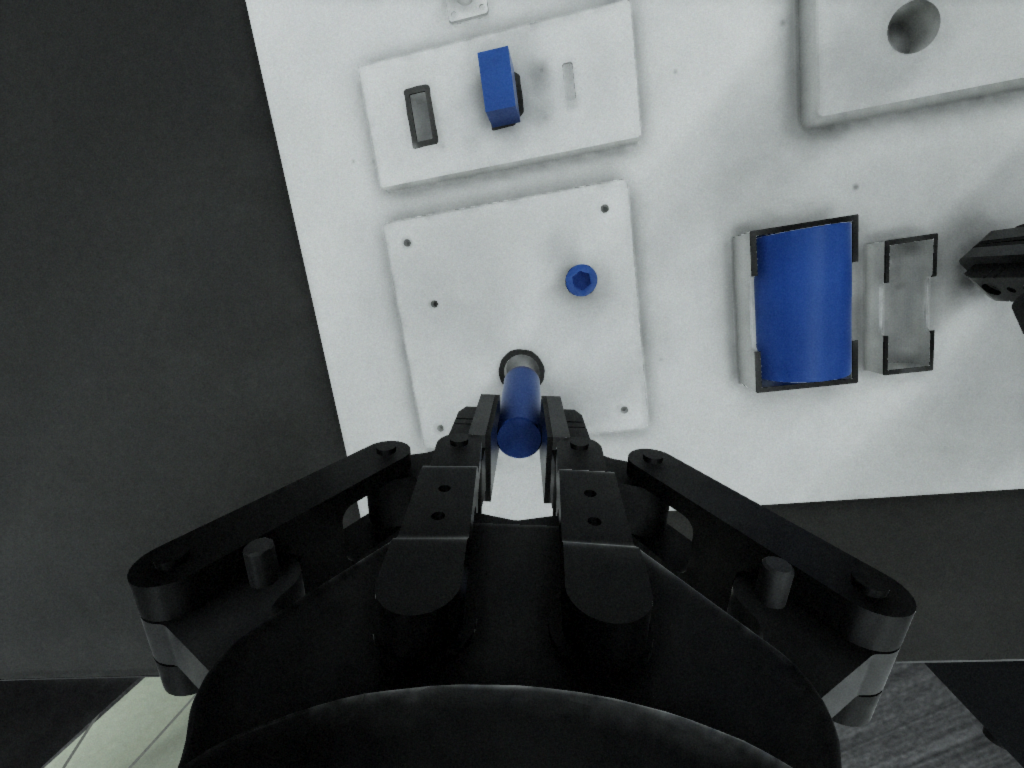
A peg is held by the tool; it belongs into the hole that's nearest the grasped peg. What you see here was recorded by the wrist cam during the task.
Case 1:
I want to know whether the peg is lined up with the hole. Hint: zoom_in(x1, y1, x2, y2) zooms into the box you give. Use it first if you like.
zoom_in(460, 340, 570, 450)
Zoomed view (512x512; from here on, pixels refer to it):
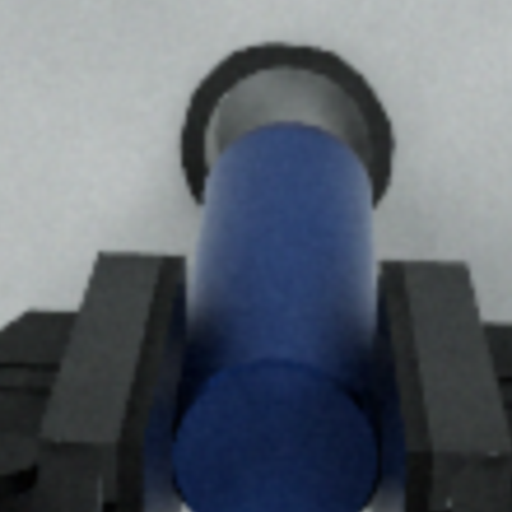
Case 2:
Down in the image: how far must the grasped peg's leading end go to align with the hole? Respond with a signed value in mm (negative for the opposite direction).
-2
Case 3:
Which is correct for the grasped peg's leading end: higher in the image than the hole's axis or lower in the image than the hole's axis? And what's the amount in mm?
2 mm lower
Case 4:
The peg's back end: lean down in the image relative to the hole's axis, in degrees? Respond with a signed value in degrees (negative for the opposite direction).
+11
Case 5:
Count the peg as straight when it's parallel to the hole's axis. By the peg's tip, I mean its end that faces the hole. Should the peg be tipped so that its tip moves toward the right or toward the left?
Its tip should move toward the right.
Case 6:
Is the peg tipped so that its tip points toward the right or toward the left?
Its tip points toward the left.
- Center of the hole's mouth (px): [287, 150]
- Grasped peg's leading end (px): [288, 198]
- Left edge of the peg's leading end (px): [204, 199]
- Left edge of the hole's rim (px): [203, 148]
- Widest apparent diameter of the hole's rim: 168 px
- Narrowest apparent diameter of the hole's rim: 163 px
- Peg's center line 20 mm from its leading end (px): [283, 286]
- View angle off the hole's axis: 12 degrees
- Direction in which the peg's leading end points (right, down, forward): [0.04, -0.38, 0.92]
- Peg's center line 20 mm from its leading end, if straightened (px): [261, 244]
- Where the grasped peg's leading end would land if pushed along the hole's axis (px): [302, 174]
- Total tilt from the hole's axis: 12 degrees
